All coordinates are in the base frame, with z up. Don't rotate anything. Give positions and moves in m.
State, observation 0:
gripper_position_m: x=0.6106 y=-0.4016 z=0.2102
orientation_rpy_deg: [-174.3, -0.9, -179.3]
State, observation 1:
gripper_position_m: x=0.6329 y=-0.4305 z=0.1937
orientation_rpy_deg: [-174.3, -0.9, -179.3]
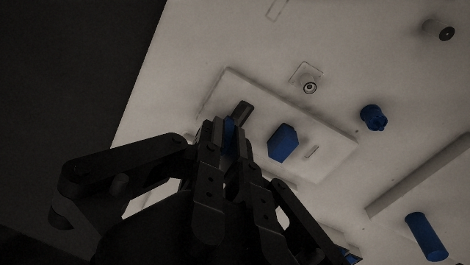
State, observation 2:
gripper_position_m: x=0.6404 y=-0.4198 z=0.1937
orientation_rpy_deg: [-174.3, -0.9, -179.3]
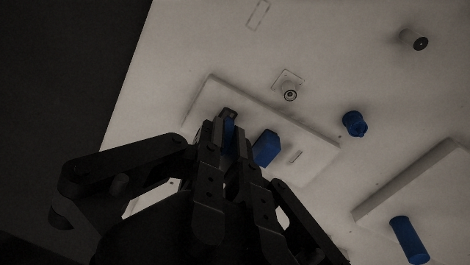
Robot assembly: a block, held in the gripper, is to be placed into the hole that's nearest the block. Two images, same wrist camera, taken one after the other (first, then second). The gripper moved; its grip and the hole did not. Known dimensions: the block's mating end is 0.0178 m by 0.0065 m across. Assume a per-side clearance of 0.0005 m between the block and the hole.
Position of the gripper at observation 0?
x=0.6106 y=-0.4016 z=0.2102
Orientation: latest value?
[-174.3, -0.9, -179.3]
